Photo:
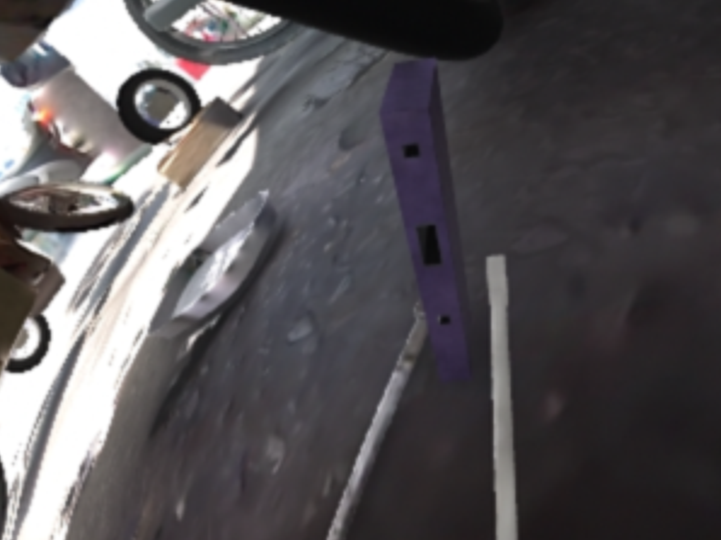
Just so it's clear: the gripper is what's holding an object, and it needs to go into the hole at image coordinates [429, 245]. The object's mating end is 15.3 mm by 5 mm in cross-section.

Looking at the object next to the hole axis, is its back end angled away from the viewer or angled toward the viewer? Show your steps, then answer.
If it were straight, the object would be seen about 41° from end-on
It's seen about 39° from end-on
Its back end leans 41 - 39 = 2° toward the viewer, so its leading end points away from the viewer
=> Toward

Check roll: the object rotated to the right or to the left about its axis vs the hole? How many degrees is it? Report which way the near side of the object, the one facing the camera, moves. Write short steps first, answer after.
Across its leading end, its midline runs from [488, 266] to [505, 264]
Matched to the hole, that would run from [488, 265] to [505, 265]
So it's rolled about 2° to the left
=> 2 degrees left

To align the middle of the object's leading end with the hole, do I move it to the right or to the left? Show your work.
Leading end at [497, 265], hole at [429, 245]
Gap along the axis ≈ 5.9 mm
Pushed straight in, it lands at [496, 253]
Its miss has a component of 67.0 px to the right
Scale that way ≈ 3.24 px/mm
Offset = 67.0 / 3.24 = 20.7 mm
=> Left

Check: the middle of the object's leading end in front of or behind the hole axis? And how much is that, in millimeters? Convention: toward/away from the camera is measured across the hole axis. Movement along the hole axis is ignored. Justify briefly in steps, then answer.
Leading end at [497, 265], hole at [429, 245]
Gap along the axis ≈ 5.9 mm
Pushed straight in, it lands at [496, 253]
Its miss has a component of 8.0 px away from the viewer
Scale that way ≈ 2.42 px/mm
Offset = 8.0 / 2.42 = 3.3 mm
=> 3.3 mm behind

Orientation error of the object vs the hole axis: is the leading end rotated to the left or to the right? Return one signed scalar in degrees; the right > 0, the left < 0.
1

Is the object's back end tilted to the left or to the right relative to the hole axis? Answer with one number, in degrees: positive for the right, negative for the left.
-1
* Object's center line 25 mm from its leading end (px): [499, 322]
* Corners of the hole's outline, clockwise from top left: [416, 226], [435, 224], [442, 263], [424, 265]
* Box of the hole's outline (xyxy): [416, 224, 442, 265]
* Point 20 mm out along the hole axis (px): [426, 289]
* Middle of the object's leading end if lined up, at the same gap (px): [428, 257]
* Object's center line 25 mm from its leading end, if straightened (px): [500, 324]
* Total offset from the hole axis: 20.9 mm
